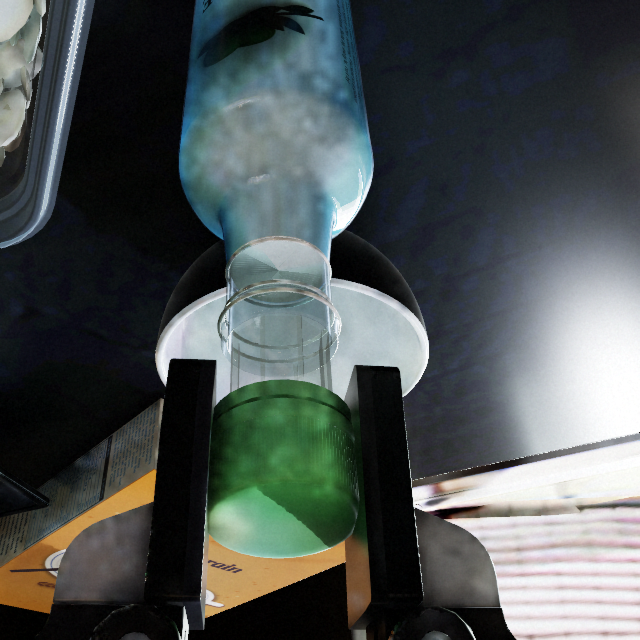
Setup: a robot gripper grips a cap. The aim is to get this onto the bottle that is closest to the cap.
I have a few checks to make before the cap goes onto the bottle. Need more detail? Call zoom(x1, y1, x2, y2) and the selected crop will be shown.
zoom(120, 260, 460, 600)
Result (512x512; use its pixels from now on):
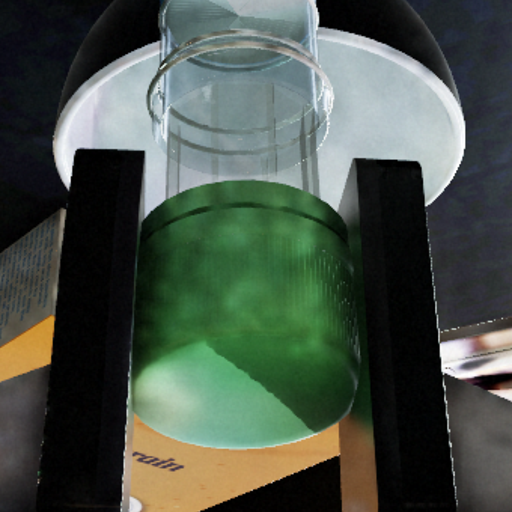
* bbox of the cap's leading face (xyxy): [133, 178, 350, 310]
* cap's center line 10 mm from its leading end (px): [243, 324]

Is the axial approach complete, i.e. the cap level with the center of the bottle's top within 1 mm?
no
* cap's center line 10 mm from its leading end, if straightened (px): [244, 330]
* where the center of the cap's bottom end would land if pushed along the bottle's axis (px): [241, 176]
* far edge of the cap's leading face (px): [243, 310]

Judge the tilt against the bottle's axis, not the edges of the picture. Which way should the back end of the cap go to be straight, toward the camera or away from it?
Away from the camera, by 8°.

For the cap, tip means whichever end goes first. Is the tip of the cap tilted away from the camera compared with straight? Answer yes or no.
yes

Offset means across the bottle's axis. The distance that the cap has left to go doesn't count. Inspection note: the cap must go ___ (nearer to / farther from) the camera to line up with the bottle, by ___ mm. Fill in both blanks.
Farther from, 9.4 mm

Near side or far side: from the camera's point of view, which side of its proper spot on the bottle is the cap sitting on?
Near side
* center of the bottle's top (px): [242, 216]
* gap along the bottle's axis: 9.9 mm
